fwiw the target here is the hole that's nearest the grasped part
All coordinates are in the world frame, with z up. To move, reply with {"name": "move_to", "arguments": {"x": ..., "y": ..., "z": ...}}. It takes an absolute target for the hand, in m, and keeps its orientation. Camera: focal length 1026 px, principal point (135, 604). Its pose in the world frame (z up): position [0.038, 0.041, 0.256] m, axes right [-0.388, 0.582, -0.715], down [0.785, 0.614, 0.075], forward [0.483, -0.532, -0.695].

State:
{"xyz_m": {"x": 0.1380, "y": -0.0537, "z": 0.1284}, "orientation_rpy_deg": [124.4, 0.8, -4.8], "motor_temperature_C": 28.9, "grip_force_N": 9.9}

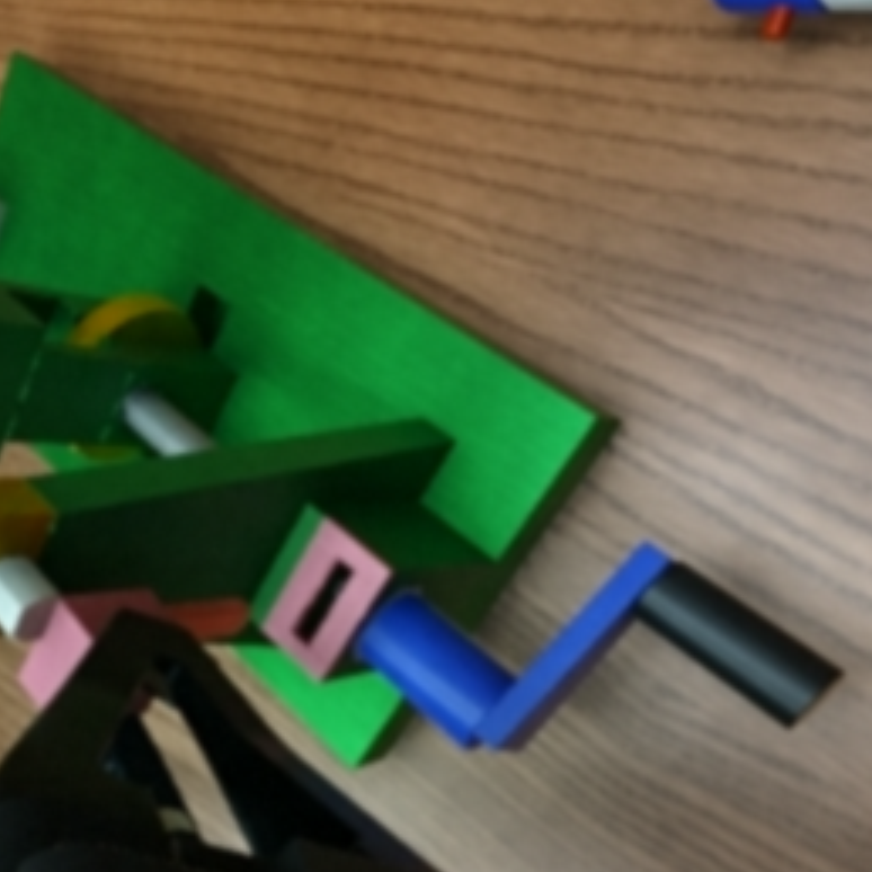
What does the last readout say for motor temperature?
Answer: 28.9 C

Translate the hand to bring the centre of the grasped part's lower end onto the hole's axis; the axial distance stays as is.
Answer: {"name": "move_to", "arguments": {"x": 0.1324, "y": -0.0557, "z": 0.1284}}
